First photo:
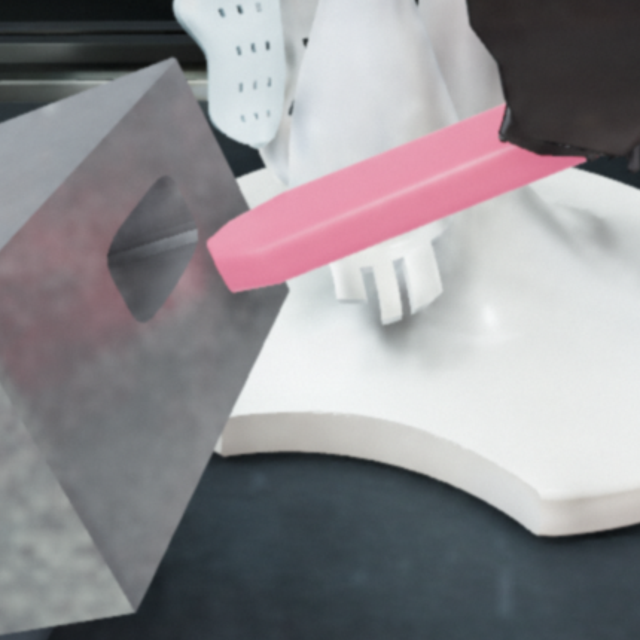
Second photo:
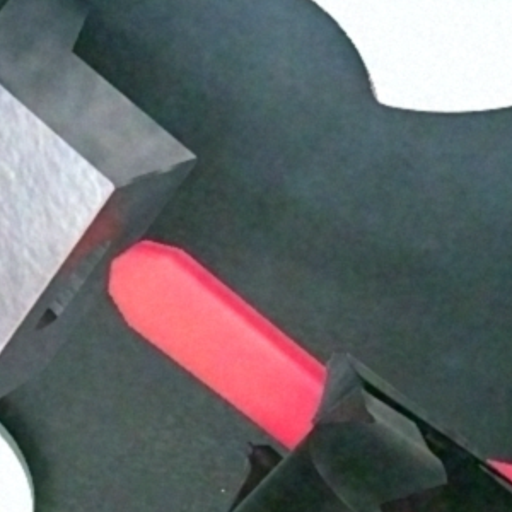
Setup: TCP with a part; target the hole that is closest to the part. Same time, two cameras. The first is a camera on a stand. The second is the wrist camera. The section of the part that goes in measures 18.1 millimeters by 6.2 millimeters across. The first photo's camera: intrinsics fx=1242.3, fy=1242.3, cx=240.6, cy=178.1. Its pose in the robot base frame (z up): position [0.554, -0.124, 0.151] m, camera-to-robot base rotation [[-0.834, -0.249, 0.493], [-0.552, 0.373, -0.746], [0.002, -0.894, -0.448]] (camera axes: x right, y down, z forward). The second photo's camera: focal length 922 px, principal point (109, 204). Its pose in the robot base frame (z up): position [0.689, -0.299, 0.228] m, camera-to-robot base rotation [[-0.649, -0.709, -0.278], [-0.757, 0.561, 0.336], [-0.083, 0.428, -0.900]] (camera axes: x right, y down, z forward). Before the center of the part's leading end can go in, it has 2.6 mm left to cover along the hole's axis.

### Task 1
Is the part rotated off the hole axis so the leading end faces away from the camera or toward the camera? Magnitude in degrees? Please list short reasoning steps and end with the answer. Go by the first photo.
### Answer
If it were straight, the part would be seen about 63° from end-on
It's seen about 65° from end-on
Its rear end leans 65 - 63 = 2° away from the camera, so its leading end points toward the camera
Answer: 2° toward
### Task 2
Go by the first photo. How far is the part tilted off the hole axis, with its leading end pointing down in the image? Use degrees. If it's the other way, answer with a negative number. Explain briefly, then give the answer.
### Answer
Leading end at (219, 258)
30 mm back along its center line: (438, 178)
If it were straight, that would be at (441, 192)
The difference has a component of 14.3 px up in the image
At about 8.61 px/mm, that's 14.3 / 8.61 = 1.7 mm
Its rear end leans asin(1.7 / 30) = 3° that way, so its leading end points down in the image
Answer: 3
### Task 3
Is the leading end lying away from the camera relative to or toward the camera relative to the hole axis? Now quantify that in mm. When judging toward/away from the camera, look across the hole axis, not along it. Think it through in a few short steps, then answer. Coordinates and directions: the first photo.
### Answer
The first photo: leading end at (219, 258), hole at (155, 246)
The second photo: leading end at (121, 256), hole at (72, 286)
Let g be the gap along the axis, d the offset away from the first photo's camera, and s the offset downward in the first photo
s ≈ 3.7 mm
In the first photo it looks 7.2 mm out along the axis: 0.87 g + 0.49 d - 0.01 s = 7.2
In the second photo it looks -10.6 mm across the axis (down is positive): -0.99 d - 0.15 s = -10.6
Solving: g = 2.6 mm, d = 10.1 mm
Answer: 10.1 mm away
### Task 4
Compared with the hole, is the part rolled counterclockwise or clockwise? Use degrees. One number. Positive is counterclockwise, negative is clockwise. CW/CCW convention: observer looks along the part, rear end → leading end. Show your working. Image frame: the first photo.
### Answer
Across its leading end, its midline runs from (208, 238) to (230, 278)
Matched to the hole, that would run from (208, 238) to (230, 278)
So it's rolled about 0°
Answer: 0
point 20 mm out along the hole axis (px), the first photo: (303, 200)
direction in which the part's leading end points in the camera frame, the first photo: [-0.86, 0.34, 0.39]
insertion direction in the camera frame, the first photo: [-0.86, 0.28, 0.42]
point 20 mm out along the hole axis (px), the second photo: (149, 358)
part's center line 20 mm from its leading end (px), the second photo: (199, 324)
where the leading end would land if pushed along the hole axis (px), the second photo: (111, 247)
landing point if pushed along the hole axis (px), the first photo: (202, 263)
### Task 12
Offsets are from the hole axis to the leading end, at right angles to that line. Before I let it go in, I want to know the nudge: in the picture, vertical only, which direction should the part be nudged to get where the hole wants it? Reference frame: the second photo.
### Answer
Down
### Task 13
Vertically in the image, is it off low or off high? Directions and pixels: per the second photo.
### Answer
High
